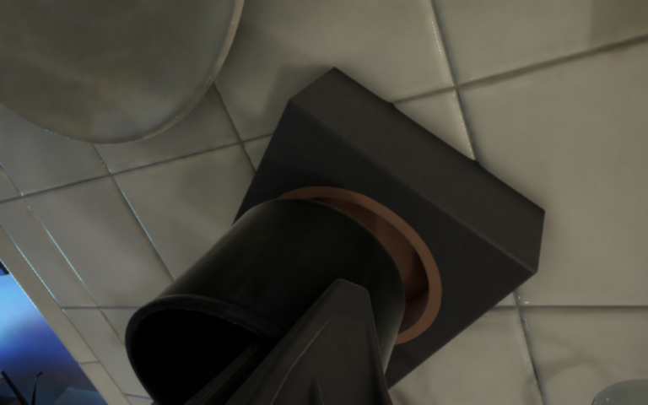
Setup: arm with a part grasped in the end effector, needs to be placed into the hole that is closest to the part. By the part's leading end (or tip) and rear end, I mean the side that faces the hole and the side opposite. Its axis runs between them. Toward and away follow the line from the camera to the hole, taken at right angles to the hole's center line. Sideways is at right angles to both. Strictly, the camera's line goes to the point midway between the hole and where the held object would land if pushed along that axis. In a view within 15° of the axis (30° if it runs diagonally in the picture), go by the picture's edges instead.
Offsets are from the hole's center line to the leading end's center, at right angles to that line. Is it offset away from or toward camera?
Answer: Toward
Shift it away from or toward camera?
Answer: Away
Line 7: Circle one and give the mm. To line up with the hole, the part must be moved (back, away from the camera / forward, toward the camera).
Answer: Back, away from the camera, 9.7 mm
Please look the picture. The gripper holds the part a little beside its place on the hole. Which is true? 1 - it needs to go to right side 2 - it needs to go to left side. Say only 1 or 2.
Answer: 1
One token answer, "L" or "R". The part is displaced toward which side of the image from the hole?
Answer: L
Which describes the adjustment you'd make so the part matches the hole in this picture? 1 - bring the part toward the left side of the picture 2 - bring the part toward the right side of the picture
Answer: 2
